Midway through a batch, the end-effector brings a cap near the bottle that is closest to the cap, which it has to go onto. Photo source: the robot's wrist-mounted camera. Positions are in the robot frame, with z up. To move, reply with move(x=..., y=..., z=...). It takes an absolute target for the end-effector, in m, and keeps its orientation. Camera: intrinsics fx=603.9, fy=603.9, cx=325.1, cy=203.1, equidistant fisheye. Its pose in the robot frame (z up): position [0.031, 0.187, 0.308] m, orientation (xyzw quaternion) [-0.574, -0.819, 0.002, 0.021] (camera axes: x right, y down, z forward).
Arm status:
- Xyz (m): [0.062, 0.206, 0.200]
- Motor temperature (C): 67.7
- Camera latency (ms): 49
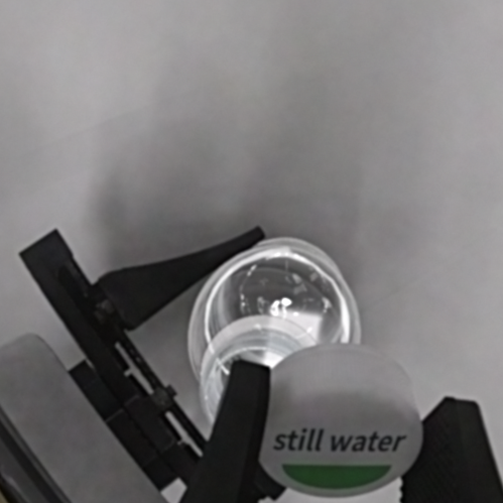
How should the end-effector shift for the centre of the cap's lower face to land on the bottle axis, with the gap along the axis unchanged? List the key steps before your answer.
Now at [0.062, 0.206, 0.200]
Move by [0.009, -0.015, 0.000]
x: 0.062 + 0.009 = 0.071
y: 0.206 - 0.015 = 0.191
z: 0.200 + 0.000 = 0.200
=> move(x=0.071, y=0.191, z=0.200)
